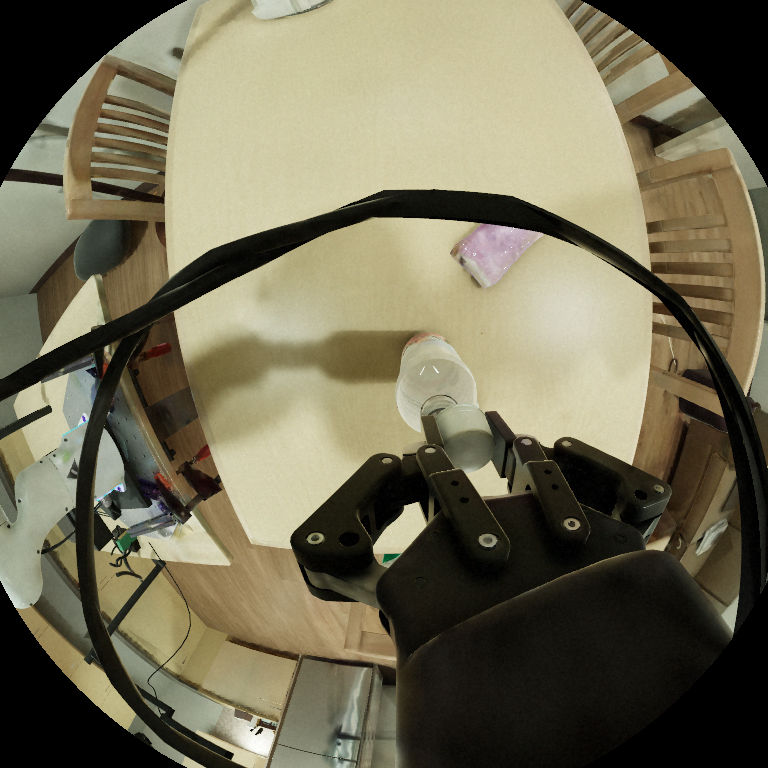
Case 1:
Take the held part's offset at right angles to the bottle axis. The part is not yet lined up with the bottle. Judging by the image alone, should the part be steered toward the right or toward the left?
Toward the left
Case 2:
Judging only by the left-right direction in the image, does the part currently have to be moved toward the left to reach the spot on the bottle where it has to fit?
Yes
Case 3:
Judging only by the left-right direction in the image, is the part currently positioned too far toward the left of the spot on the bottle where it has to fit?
No
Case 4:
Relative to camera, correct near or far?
Far
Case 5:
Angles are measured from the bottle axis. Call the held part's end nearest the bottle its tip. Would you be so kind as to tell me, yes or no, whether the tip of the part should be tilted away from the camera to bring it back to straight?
Yes
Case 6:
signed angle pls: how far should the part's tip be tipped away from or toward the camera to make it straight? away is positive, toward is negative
+13°
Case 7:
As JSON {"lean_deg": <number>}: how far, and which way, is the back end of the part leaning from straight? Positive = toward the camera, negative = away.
{"lean_deg": -13}
